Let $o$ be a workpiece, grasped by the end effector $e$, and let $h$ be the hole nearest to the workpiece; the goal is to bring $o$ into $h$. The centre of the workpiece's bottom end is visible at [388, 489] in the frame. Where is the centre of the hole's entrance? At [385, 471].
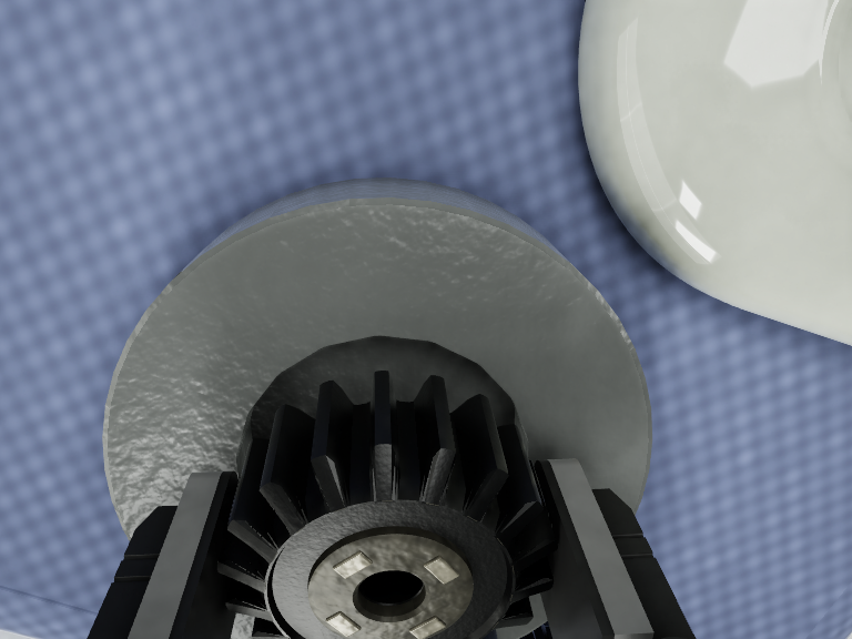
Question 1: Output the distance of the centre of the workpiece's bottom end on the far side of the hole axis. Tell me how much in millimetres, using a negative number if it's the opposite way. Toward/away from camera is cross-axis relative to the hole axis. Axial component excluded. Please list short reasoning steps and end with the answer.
Leading end at [388, 489], hole at [385, 471]
Gap along the axis ≈ 5.3 mm
Pushed straight in, it lands at [388, 473]
Its miss has a component of 1.9 px to the far side
Scale that way ≈ 4.61 px/mm
Offset = 1.9 / 4.61 = 0.4 mm
Answer: 0.4

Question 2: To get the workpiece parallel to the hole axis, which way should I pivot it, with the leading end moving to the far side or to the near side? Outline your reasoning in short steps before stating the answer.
Leading end at [388, 489]
20 mm back along its center line: [391, 582]
If it were straight, that would be at [389, 567]
The difference has a component of 16.3 px to the far side
At about 5.31 px/mm, that's 16.3 / 5.31 = 3.1 mm
Its rear end leans asin(3.1 / 20) = 9° that way, so its leading end points to the near side
Answer: Far side

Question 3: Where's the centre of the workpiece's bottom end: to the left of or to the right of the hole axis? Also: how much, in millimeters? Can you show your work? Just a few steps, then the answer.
Leading end at [388, 489], hole at [385, 471]
Gap along the axis ≈ 5.3 mm
Pushed straight in, it lands at [388, 473]
Its miss has a component of 3.2 px right
Scale that way ≈ 5.38 px/mm
Offset = 3.2 / 5.38 = 0.6 mm
Answer: 0.6 mm right
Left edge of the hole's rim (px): [236, 475]
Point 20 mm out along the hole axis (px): [385, 542]
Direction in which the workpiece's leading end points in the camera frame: [-0.07, -0.49, 0.87]
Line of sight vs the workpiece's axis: 43°
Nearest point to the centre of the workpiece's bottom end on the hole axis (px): [385, 488]
